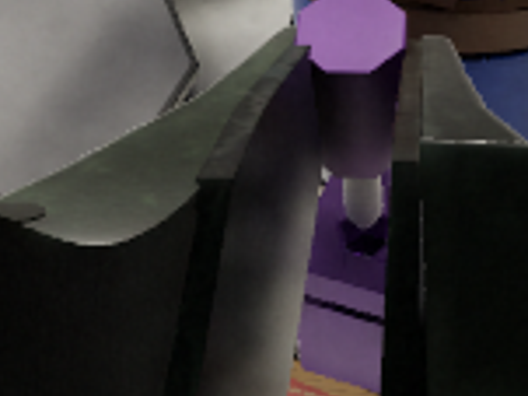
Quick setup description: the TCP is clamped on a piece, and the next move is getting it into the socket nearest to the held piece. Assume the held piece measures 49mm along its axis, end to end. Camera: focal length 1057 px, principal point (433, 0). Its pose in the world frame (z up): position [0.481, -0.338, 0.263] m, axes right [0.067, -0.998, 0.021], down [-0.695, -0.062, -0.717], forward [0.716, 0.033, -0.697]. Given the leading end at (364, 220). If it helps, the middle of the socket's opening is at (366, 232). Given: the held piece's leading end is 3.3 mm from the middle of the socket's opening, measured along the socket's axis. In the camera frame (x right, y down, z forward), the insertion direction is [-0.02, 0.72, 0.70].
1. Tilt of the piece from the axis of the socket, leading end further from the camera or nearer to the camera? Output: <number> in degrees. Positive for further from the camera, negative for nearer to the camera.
5
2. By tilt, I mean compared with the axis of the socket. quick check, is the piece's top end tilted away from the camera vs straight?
no
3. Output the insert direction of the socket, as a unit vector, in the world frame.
[0.00, 0.00, -1.00]
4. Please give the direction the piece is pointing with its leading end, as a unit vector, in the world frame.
[0.08, 0.00, -1.00]
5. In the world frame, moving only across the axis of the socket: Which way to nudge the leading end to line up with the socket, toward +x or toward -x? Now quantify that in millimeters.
0.0 mm
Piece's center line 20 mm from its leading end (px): (359, 153)
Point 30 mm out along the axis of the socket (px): (361, 115)
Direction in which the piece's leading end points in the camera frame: [-0.01, 0.66, 0.75]
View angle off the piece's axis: 30°
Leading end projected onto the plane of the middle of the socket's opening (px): (365, 231)
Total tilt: 5°
